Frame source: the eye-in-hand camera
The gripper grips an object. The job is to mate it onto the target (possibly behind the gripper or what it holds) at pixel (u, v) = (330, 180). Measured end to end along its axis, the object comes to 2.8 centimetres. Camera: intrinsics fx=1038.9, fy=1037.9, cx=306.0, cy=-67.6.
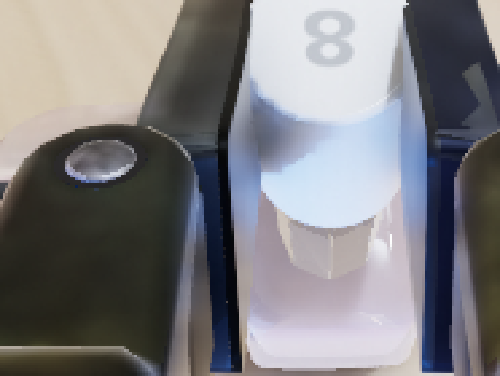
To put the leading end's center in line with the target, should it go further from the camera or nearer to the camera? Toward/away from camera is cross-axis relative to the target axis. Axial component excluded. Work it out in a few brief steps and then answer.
Leading end at [330, 152], target at [330, 180]
Gap along the axis ≈ 4.1 mm
Pushed straight on, it lands at [330, 162]
Its miss has a component of 18.4 px further from the camera
Scale that way ≈ 8.35 px/mm
Offset = 18.4 / 8.35 = 2.2 mm
Final answer: nearer
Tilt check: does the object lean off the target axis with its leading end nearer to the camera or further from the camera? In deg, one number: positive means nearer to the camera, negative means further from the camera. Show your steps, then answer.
Leading end at [330, 152]
20 mm back along its center line: [329, 74]
If it were straight, that would be at [331, 92]
The difference has a component of 17.9 px further from the camera
At about 9.57 px/mm, that's 17.9 / 9.57 = 1.9 mm
Its upper end leans asin(1.9 / 20) = 5° that way, so its leading end points nearer to the camera
Final answer: 5
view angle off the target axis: 15°
